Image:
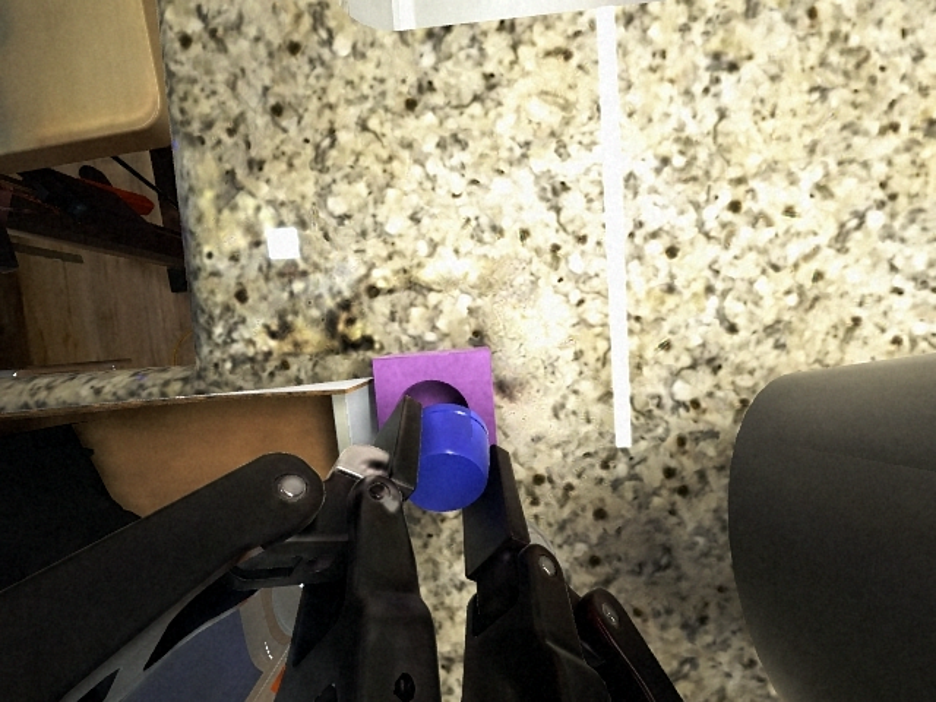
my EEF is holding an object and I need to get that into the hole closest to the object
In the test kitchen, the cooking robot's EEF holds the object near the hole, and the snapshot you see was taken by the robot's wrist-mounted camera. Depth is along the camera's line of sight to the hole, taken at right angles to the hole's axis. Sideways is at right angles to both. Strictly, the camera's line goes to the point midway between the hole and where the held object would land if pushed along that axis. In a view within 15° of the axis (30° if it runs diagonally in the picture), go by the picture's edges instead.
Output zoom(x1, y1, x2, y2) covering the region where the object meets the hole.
zoom(350, 350, 530, 530)
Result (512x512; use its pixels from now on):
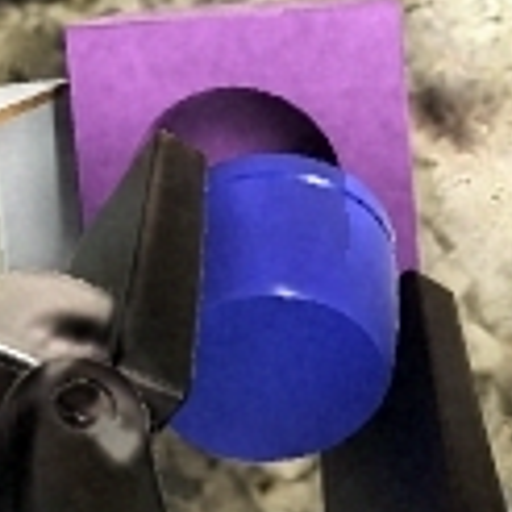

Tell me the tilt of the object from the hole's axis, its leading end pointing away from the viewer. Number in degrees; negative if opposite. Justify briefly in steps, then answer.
Leading end at [271, 249]
20 mm back along its center line: [269, 372]
If it were straight, that would be at [251, 310]
The difference has a component of 55.1 px away from the viewer
At about 8.94 px/mm, that's 55.1 / 8.94 = 6.2 mm
Its rear end leans asin(6.2 / 20) = 18° that way, so its leading end points toward the viewer
Answer: -18

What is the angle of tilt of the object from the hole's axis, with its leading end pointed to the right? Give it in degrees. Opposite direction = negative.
-13

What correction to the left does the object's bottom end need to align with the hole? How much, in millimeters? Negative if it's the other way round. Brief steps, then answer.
Leading end at [271, 249], hole at [234, 193]
Gap along the axis ≈ 19.6 mm
Pushed straight in, it lands at [285, 207]
Its miss has a component of 51.7 px to the right
Scale that way ≈ 6.66 px/mm
Offset = 51.7 / 6.66 = 7.8 mm
Answer: +7.8

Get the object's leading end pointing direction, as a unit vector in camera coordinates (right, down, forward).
[-0.06, -0.43, 0.90]
